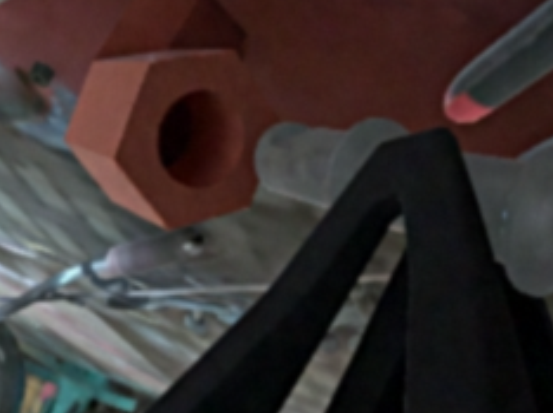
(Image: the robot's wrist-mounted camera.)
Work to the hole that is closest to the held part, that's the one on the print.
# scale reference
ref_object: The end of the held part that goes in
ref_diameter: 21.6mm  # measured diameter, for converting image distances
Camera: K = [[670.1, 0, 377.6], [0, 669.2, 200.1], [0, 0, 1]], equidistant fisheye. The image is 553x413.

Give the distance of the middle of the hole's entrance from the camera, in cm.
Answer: 16.8 cm
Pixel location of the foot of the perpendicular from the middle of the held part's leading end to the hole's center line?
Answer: (248, 150)
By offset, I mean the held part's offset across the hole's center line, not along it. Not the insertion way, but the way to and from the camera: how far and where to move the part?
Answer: 9 mm closer to the camera
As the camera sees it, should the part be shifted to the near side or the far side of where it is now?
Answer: the near side
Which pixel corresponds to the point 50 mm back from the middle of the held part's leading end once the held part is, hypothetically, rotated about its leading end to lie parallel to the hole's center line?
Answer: (444, 195)
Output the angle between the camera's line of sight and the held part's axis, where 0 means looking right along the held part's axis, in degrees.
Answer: 36°
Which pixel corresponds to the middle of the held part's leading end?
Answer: (282, 157)
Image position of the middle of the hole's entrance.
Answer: (202, 139)
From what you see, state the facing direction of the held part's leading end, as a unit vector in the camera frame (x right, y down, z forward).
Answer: [-0.68, -0.18, 0.71]
